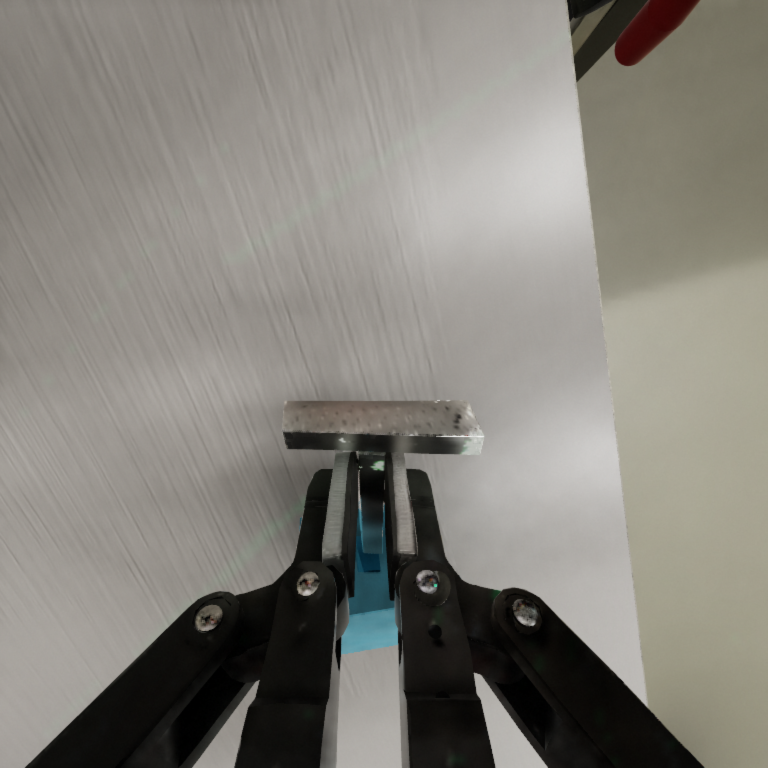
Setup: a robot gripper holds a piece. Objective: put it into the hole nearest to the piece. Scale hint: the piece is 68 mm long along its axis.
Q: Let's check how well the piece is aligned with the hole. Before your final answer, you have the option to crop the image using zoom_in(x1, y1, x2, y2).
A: zoom_in(290, 430, 430, 570)
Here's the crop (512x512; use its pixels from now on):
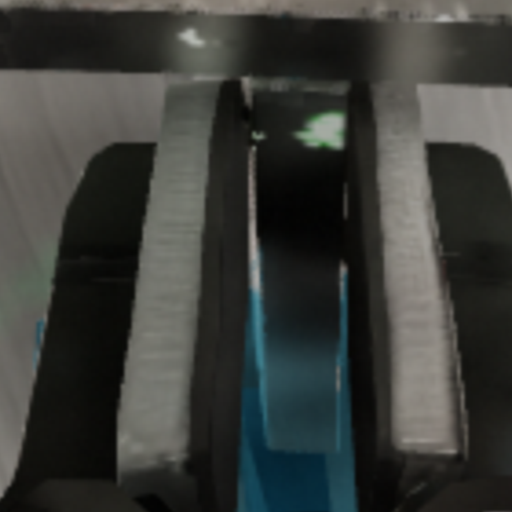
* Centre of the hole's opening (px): (280, 452)
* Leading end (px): (296, 395)
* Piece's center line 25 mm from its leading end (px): (293, 263)
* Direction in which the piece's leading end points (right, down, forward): [-0.01, 0.78, 0.62]
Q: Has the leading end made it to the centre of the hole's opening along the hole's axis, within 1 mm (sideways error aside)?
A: No
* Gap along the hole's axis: 0.71 cm
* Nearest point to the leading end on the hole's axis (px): (273, 423)
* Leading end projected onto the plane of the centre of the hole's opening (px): (302, 424)
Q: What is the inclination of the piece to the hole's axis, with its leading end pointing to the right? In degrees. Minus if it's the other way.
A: -6
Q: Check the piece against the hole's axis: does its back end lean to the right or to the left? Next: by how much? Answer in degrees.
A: 6 deg right
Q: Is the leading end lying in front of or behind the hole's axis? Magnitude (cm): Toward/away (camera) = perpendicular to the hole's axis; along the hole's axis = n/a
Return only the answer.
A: 0.23 cm behind
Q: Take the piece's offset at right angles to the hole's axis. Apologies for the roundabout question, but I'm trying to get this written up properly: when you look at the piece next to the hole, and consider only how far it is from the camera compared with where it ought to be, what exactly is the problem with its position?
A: It's too far from the camera
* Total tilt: 6 deg
